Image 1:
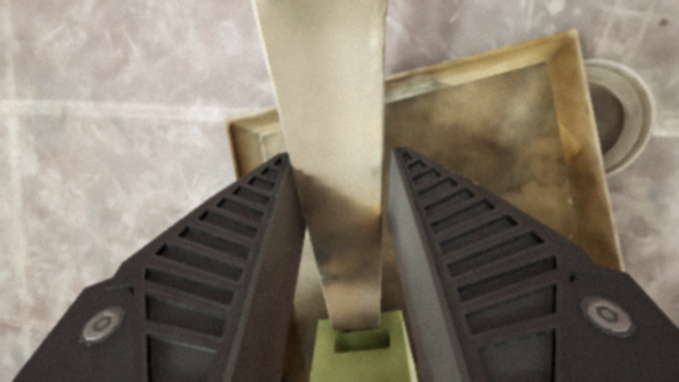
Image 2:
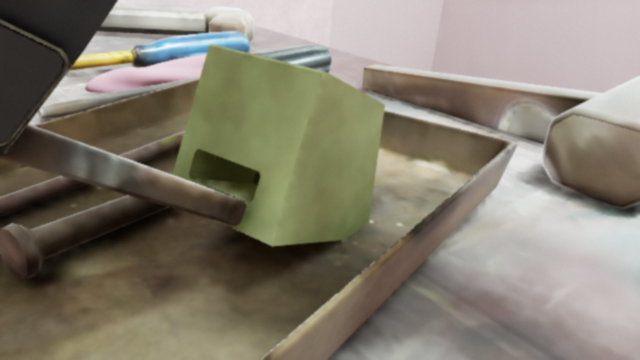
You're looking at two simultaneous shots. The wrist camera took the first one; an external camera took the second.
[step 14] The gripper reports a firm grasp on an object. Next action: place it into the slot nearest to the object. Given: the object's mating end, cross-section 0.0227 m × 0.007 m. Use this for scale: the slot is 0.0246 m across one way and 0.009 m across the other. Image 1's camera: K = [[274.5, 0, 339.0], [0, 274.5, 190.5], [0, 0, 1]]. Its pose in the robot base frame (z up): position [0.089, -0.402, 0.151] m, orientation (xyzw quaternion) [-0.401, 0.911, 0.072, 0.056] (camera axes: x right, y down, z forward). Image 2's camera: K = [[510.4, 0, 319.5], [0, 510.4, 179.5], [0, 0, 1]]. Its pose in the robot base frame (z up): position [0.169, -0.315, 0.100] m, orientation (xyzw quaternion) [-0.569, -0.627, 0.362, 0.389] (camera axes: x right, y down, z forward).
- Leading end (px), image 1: [355, 322]
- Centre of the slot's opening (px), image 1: [361, 340]
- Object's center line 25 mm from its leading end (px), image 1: [352, 291]
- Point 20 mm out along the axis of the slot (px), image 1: [350, 310]
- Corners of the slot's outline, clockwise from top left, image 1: [335, 334], [388, 328], [390, 347], [334, 353]
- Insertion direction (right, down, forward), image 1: [0.26, 0.86, 0.45]
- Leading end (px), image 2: [217, 204]
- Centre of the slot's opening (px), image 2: [223, 174]
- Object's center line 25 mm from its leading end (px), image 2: [143, 180]
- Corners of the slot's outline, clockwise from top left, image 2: [196, 147], [261, 172], [252, 203], [187, 176]
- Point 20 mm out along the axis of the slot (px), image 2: [172, 168]
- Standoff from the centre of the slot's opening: 2 mm
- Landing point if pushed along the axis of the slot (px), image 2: [221, 204]
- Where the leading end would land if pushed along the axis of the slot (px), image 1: [356, 324]
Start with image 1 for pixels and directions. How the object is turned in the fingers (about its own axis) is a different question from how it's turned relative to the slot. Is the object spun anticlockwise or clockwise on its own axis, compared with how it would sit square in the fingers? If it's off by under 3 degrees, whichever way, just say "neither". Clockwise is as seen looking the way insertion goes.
neither
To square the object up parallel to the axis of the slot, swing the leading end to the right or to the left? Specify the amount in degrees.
7 degrees right
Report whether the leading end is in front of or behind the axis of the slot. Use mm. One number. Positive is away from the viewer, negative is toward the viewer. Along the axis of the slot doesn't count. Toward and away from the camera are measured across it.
9
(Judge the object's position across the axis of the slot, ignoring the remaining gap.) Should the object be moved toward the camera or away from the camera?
toward the camera
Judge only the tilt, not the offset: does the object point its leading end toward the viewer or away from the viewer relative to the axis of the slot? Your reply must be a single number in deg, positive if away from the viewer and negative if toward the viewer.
12
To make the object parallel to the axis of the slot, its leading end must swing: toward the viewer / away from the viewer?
Toward
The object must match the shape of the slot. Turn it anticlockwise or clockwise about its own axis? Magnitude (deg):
3 degrees clockwise
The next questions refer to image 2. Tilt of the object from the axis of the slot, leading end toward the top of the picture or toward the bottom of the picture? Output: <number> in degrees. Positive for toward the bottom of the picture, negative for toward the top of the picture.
12
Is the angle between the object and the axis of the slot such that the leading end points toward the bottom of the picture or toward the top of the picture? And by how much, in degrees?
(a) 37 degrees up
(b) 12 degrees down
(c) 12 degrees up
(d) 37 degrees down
b
